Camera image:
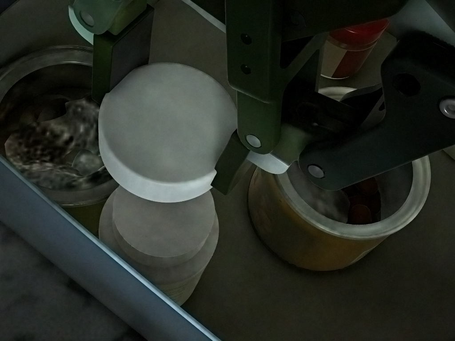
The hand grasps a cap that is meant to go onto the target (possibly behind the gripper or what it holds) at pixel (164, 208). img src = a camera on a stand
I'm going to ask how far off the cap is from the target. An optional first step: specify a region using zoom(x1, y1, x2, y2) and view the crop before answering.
zoom(30, 30, 310, 310)
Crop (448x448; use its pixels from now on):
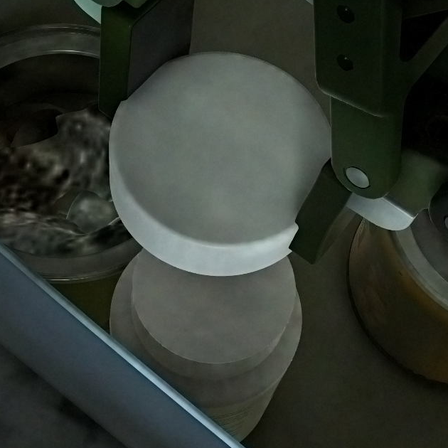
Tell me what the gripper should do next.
Shift the cap 5 mm right and 11 mm toward the camera. Then guide it straight on.
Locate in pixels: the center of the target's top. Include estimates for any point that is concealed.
(215, 284)
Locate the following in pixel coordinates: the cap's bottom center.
(218, 177)
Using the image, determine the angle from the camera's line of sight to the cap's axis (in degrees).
27.2°
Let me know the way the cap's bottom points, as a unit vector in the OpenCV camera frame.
[-0.18, 0.40, 0.90]
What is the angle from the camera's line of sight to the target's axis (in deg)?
21.7°
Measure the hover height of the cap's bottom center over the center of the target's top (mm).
36 mm
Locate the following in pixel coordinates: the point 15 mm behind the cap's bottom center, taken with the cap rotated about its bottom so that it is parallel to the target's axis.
(224, 144)
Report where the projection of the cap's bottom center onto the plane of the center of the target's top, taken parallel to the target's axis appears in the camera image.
(205, 243)
